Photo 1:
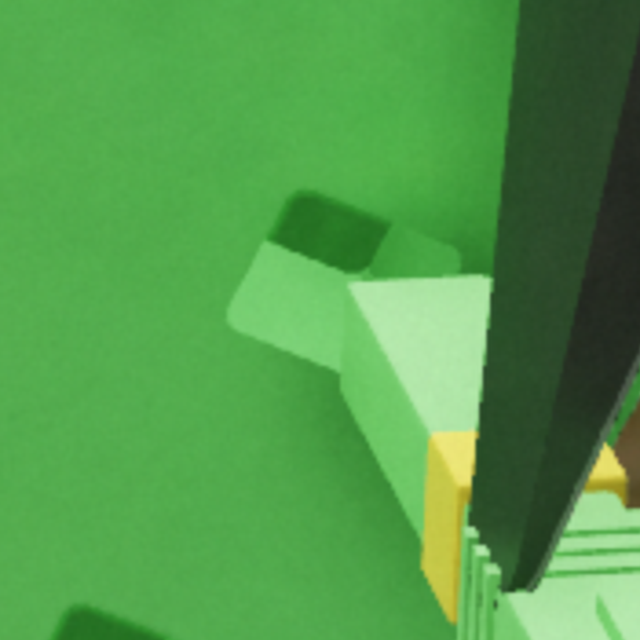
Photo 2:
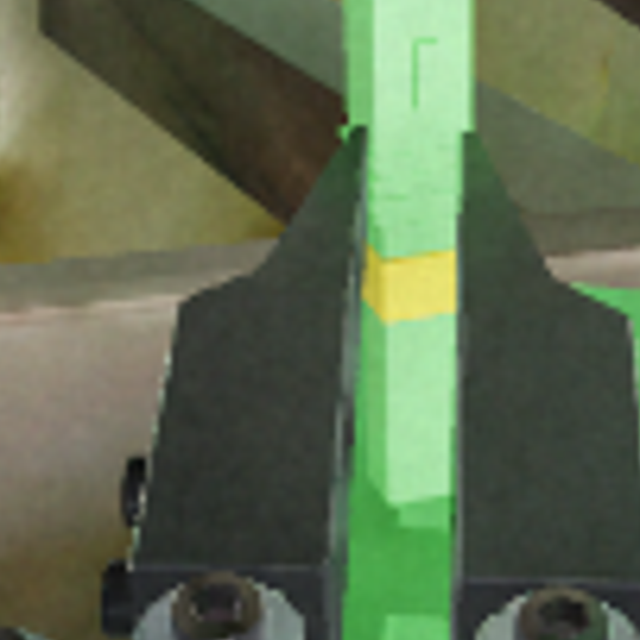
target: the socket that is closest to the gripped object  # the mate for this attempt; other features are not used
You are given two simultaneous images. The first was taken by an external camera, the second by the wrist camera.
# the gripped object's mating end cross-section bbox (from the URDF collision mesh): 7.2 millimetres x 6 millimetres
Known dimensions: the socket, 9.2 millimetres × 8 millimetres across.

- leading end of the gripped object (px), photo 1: (414, 332)
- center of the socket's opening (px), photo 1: (344, 288)
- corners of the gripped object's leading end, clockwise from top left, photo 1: (341, 277), (492, 269), (486, 387), (336, 395)
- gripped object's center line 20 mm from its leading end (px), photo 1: (513, 509)
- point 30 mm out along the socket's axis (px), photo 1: (423, 583)
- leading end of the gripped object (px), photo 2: (413, 485)
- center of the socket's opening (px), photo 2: (447, 510)
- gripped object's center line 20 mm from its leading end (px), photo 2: (411, 291)
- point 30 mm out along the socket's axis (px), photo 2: (472, 207)
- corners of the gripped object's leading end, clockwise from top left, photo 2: (366, 477), (438, 463), (462, 493), (388, 509)
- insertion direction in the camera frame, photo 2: [-0.07, 0.96, 0.28]
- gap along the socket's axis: 2.4 mm
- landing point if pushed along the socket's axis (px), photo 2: (412, 508)
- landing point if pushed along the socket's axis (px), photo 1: (408, 310)
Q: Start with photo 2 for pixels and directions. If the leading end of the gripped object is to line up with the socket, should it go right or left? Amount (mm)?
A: 3.3 mm right
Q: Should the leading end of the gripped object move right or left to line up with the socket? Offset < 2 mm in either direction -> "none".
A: right
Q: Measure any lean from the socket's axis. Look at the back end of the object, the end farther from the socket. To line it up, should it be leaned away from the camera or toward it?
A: Away
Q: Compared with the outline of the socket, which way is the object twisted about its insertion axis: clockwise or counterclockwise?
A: It's twisted counterclockwise.
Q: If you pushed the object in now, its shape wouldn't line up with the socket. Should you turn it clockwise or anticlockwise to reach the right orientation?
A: Turn it clockwise.
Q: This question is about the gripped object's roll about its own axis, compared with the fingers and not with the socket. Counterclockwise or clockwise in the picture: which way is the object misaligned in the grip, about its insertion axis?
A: counterclockwise
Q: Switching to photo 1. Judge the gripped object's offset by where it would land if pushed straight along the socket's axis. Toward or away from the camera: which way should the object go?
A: Toward the camera
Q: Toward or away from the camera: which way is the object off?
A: Away from the camera
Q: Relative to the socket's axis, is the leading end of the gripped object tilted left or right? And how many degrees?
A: 6 degrees left
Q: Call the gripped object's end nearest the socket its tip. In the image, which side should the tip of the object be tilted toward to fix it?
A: Right
